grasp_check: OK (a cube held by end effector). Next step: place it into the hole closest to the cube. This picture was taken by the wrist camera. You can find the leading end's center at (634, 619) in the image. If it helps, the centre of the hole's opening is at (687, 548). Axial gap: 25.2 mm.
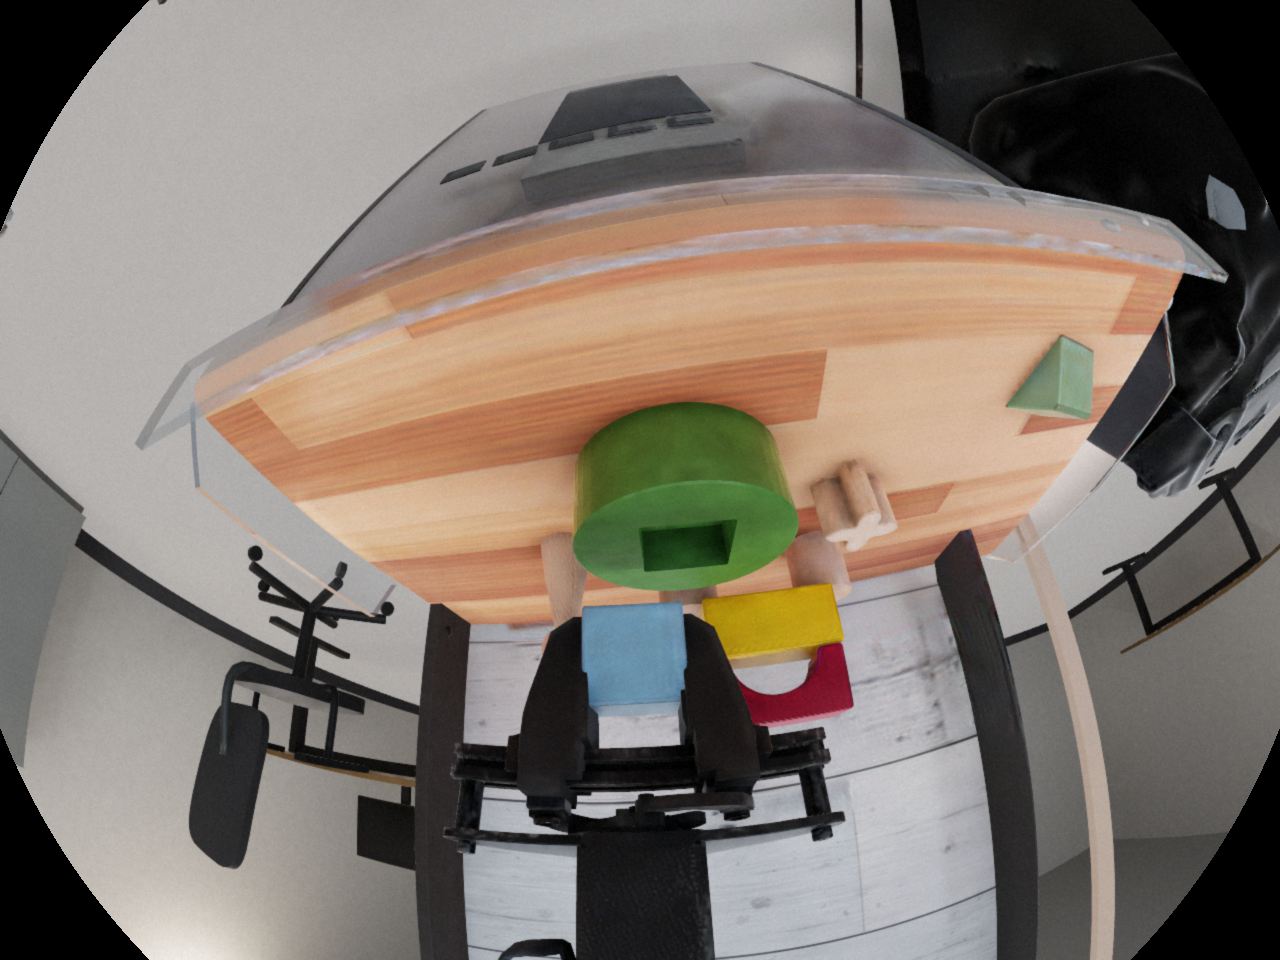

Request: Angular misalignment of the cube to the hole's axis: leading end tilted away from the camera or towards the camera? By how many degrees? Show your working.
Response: Leading end at (634, 619)
20 mm back along its center line: (636, 682)
If it were straight, that would be at (637, 681)
The difference has a component of 0.0 px away from the camera
At about 0.68 px/mm, that's 0.0 / 0.68 = 0.0 mm
Its tail end leans asin(0.0 / 20) = 0° that way
So: 0°
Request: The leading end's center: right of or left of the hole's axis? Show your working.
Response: Leading end at (634, 619), hole at (687, 548)
Gap along the axis ≈ 25.2 mm
Pushed straight in, it lands at (630, 549)
Its miss has a component of 57.1 px left
Scale that way ≈ 2.96 px/mm
Offset = 57.1 / 2.96 = 19.3 mm
So: left
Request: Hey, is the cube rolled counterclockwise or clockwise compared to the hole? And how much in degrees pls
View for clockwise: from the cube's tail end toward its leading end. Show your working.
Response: Across its leading end, its midline runs from (588, 621) to (679, 617)
Matched to the hole, that would run from (588, 622) to (679, 616)
So it's rolled about 2° clockwise
So: clockwise, 2°
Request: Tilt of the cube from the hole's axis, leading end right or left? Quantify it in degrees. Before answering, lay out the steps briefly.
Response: Leading end at (634, 619)
20 mm back along its center line: (636, 682)
If it were straight, that would be at (637, 681)
The difference has a component of 0.9 px left
At about 3.37 px/mm, that's 0.9 / 3.37 = 0.3 mm
Its tail end leans asin(0.3 / 20) = 1° that way, so its leading end points right
So: right, 1°
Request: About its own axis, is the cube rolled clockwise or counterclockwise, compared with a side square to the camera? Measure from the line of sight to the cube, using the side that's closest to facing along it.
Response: counterclockwise
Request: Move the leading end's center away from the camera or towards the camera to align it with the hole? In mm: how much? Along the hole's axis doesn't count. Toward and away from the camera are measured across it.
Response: away, 3.1 mm
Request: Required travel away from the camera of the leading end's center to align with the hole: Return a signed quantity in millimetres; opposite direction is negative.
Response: 3.1
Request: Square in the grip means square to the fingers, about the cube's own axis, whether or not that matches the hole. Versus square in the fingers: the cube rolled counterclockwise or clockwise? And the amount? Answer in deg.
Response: 0°
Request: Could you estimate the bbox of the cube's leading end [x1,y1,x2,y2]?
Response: [581, 599, 682, 635]
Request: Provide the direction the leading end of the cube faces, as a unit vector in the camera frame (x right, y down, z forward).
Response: [-0.04, -0.81, 0.58]
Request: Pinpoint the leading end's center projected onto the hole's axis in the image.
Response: (695, 617)
